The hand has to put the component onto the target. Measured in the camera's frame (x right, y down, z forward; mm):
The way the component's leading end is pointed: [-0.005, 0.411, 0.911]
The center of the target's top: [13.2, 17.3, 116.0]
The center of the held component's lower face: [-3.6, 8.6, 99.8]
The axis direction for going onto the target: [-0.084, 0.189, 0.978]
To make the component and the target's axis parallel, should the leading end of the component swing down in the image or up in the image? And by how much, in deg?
13° up
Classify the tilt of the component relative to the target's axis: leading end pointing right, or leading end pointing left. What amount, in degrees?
4° right
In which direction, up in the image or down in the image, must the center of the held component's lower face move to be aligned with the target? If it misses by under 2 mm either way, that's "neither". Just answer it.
Down
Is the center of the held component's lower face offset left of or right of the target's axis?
Left
